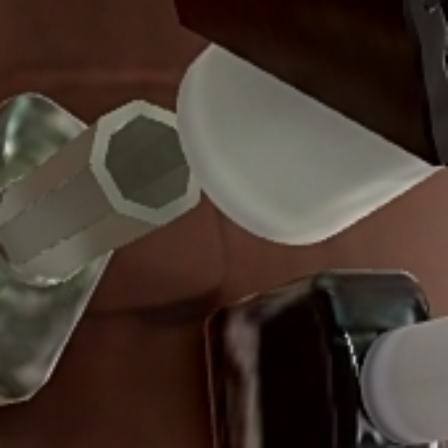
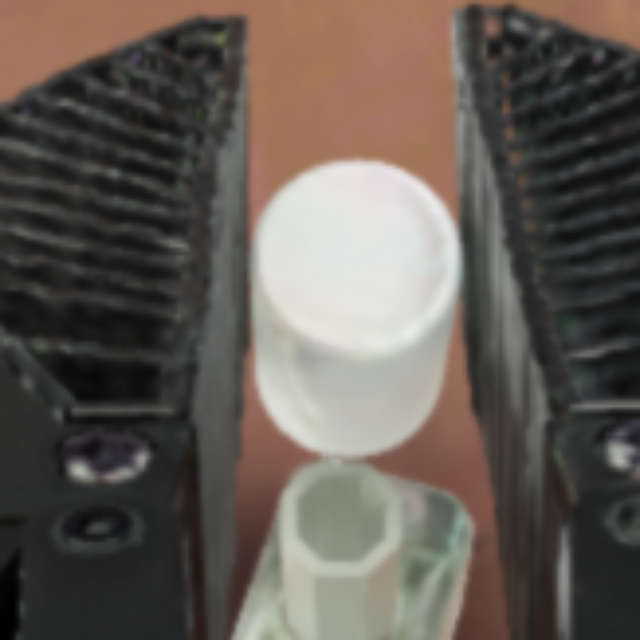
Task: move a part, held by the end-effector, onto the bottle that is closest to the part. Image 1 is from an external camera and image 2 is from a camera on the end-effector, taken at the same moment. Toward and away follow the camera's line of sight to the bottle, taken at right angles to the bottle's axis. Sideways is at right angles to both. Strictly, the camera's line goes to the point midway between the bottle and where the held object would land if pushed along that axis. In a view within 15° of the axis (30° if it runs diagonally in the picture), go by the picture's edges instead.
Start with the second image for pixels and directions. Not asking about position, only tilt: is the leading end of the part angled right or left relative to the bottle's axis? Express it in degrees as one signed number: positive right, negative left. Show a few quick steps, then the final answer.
Leading end at (349, 366)
30 mm back along its center line: (356, 255)
If it were straight, that would be at (350, 208)
The difference has a component of 6.0 px right
At about 13.49 px/mm, that's 6.0 / 13.49 = 0.4 mm
Its rear end leans asin(0.4 / 30) = 1° that way, so its leading end points left
Answer: -1
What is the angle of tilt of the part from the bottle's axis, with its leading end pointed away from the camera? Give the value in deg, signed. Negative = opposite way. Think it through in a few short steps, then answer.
If it were straight, the part would be seen about 23° from end-on
It's seen about 16° from end-on
Its rear end leans 23 - 16 = 7° toward the camera, so its leading end points away from the camera
Answer: +7
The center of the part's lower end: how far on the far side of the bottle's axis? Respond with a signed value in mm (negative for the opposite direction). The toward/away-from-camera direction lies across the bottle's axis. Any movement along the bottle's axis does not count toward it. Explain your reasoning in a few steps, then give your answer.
The second image: leading end at (349, 366), bottle at (341, 517)
The first image: leading end at (275, 139), bottle at (149, 162)
Let g be the gap along the axis, d the offset away from the second image's camera, and s the offset to the right in the second image
s ≈ 0.6 mm
In the second image it looks 13.0 mm out along the axis: 0.33 g + 0.94 d = 13.0
In the first image it looks 8.6 mm out along the axis: 0.53 g - 0.61 d - 0.58 s = 8.6
Solving: g = 23.4 mm, d = 5.6 mm
Answer: +5.6
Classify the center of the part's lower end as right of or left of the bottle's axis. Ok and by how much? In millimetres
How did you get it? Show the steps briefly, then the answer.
Leading end at (349, 366), bottle at (341, 517)
Gap along the axis ≈ 23.4 mm
Pushed straight on, it lands at (348, 462)
Its miss has a component of 6.4 px right
Scale that way ≈ 10.51 px/mm
Offset = 6.4 / 10.51 = 0.6 mm
Answer: Right, 0.6 mm
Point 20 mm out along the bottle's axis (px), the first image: (265, 89)
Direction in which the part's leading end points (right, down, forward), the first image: [-0.49, 0.44, 0.75]
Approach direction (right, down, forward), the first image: [-0.49, 0.33, 0.81]
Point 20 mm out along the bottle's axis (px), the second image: (341, 441)
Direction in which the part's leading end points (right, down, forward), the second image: [0.04, 0.30, 0.95]
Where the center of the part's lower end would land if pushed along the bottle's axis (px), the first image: (133, 216)
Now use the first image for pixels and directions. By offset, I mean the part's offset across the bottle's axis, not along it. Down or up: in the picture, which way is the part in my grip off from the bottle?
down
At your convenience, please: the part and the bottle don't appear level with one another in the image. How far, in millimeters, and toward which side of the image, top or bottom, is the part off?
Toward the bottom, 3.6 mm
